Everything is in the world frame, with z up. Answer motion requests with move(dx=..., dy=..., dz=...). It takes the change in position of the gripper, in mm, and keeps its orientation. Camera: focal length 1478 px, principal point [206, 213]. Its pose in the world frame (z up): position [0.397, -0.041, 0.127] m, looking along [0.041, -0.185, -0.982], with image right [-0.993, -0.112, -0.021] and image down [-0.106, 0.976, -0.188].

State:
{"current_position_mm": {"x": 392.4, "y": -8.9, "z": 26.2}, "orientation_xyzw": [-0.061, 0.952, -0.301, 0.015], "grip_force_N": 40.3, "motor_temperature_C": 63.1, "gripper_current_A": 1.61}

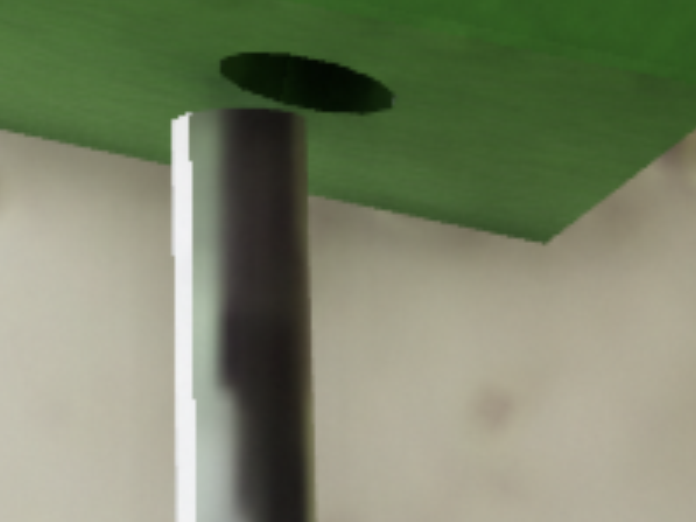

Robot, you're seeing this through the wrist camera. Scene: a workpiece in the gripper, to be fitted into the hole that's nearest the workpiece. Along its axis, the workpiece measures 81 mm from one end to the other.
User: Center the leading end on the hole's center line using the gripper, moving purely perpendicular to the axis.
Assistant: move(dx=-4.0, dy=0.4, dz=4.5)

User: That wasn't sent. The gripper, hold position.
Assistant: move(dx=0.0, dy=0.0, dz=0.0)
